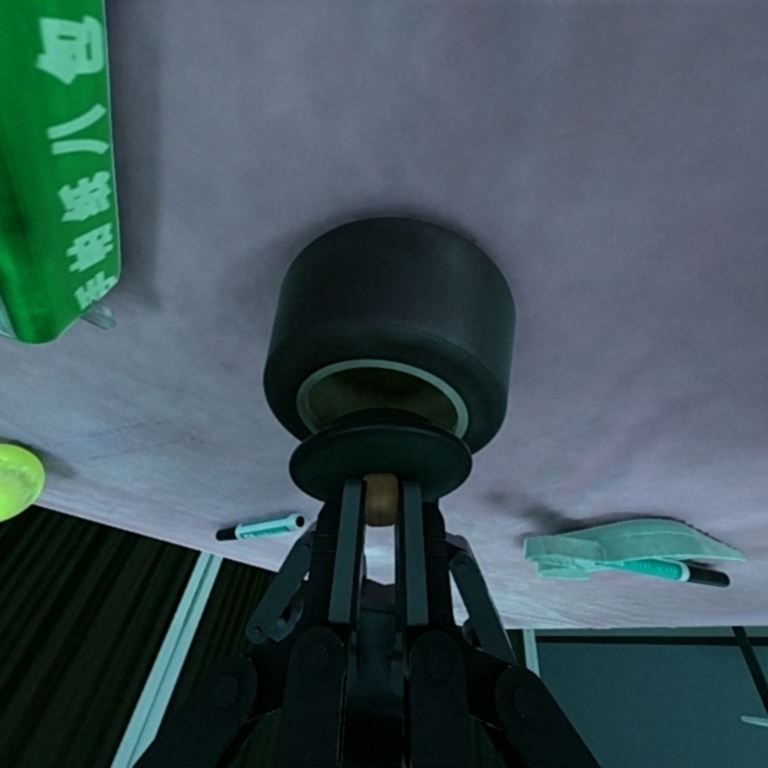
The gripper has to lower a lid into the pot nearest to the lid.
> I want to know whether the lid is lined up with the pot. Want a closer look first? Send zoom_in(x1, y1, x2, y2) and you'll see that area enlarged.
zoom_in(230, 310, 500, 580)
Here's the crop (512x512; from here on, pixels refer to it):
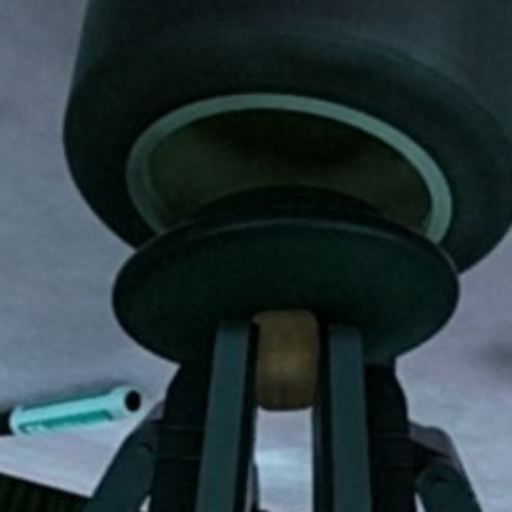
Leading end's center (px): [285, 249]
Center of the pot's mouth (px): [285, 207]
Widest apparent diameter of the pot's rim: 291 px
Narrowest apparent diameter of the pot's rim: 166 px
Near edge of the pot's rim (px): [299, 111]
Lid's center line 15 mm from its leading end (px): [287, 324]
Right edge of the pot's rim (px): [429, 228]
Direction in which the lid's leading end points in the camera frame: [-0.03, -0.77, 0.64]
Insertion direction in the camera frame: [0.12, -0.76, 0.64]
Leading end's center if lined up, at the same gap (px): [281, 231]
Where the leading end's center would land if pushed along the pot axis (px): [288, 225]
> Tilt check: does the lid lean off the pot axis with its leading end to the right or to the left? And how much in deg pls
9 degrees left
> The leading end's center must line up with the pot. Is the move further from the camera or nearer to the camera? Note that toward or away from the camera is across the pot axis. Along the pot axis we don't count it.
Nearer
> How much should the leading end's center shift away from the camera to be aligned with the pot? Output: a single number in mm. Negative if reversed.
-6.0
